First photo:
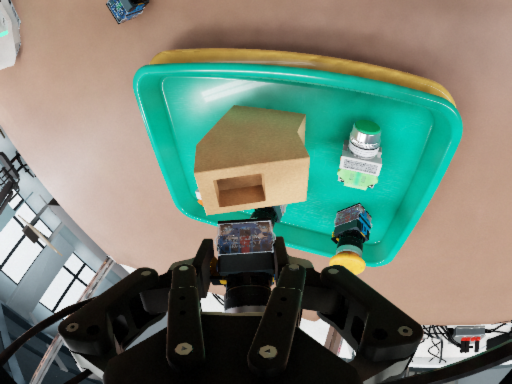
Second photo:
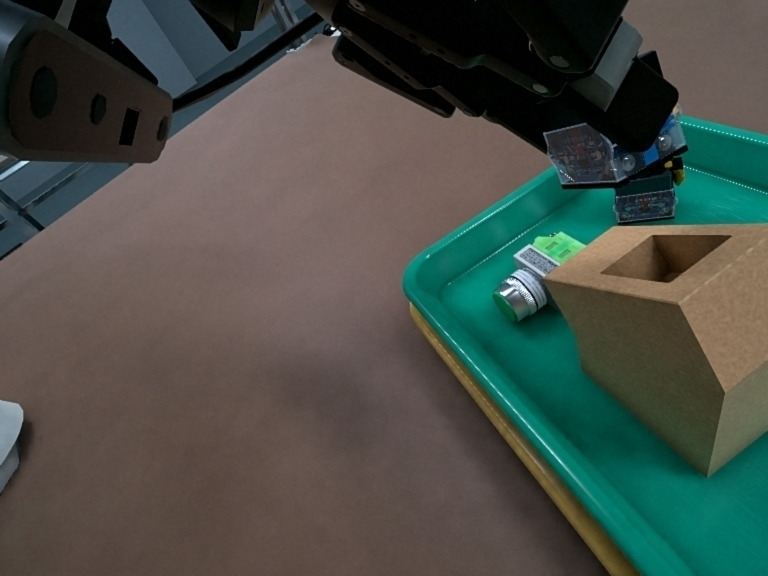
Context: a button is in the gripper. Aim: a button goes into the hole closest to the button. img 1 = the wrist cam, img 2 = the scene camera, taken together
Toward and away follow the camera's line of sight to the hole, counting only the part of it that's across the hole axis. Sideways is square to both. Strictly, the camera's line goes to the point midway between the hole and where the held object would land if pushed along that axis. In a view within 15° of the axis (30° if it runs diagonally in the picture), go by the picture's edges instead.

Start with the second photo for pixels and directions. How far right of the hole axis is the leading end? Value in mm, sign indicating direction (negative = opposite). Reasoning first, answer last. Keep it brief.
Leading end at [620, 172], hole at [659, 256]
Gap along the axis ≈ 38.1 mm
Pushed straight in, it lands at [662, 254]
Its miss has a component of 3.7 px right
Scale that way ≈ 2.9 px/mm
Offset = 3.7 / 2.9 = 1.3 mm
Answer: 1.3
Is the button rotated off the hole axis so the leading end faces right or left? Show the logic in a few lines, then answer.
Leading end at [620, 172]
10 mm back along its center line: [612, 147]
If it were straight, that would be at [608, 149]
The difference has a component of 4.1 px right
At about 3.07 px/mm, that's 4.1 / 3.07 = 1.3 mm
Its rear end leans asin(1.3 / 10) = 7° that way, so its leading end points left
Answer: left
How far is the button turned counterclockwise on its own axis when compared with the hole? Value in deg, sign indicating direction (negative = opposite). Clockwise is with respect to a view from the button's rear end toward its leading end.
-1
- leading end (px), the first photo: [245, 230]
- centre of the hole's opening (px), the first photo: [240, 191]
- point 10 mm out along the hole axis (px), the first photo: [241, 200]
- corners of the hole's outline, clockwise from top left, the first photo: [212, 180], [264, 172], [265, 201], [219, 207]
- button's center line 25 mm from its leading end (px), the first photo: [247, 263]
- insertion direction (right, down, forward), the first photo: [-0.13, -0.69, 0.72]
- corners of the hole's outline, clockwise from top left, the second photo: [598, 273], [652, 234], [733, 235], [669, 283]
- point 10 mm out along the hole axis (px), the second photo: [648, 235]
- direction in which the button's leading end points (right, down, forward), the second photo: [0.44, 0.86, 0.27]
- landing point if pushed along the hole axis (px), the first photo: [240, 192]
